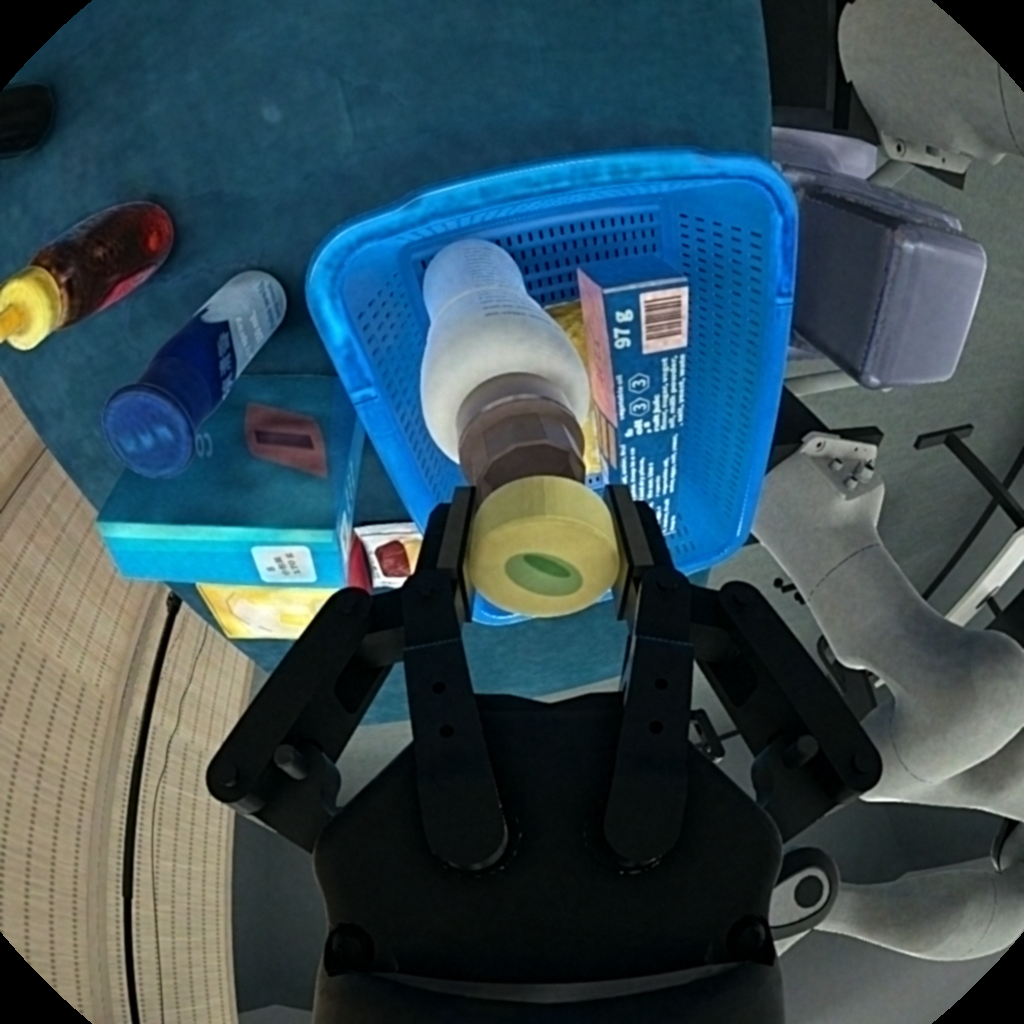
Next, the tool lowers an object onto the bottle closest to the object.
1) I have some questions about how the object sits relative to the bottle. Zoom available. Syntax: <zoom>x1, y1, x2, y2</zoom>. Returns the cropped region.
<zoom>420, 370, 650, 600</zoom>
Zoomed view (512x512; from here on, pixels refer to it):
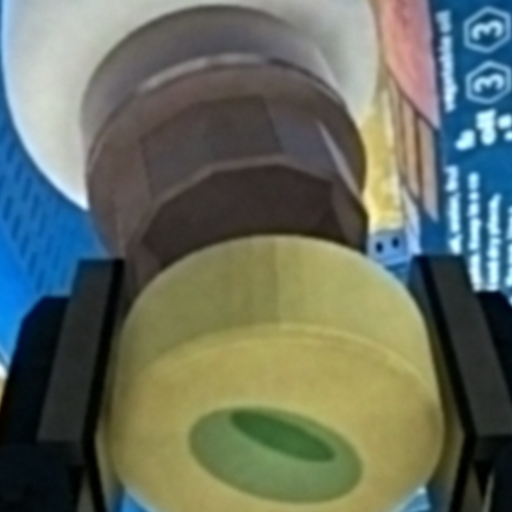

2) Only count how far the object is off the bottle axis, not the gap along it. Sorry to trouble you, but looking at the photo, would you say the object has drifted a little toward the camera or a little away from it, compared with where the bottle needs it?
away

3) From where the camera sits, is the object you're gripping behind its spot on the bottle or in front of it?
Behind

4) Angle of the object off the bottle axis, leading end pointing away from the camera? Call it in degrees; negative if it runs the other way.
5

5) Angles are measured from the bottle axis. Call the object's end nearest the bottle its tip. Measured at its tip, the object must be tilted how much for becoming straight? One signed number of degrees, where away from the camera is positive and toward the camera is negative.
-5°

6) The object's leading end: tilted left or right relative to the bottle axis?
Right

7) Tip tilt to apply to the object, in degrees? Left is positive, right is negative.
+9°

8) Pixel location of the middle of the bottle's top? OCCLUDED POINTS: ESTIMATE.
(249, 258)

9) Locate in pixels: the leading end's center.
(273, 352)

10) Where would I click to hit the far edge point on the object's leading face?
(298, 450)

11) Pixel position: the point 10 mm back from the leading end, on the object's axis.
(275, 408)

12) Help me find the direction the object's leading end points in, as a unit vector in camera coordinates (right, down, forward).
[0.02, -0.67, 0.75]

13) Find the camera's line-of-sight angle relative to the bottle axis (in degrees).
43

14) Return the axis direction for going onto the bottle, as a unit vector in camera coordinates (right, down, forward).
[-0.16, -0.70, 0.70]

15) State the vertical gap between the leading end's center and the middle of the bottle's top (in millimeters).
12.6

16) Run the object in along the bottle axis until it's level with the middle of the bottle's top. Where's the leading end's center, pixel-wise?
(254, 288)
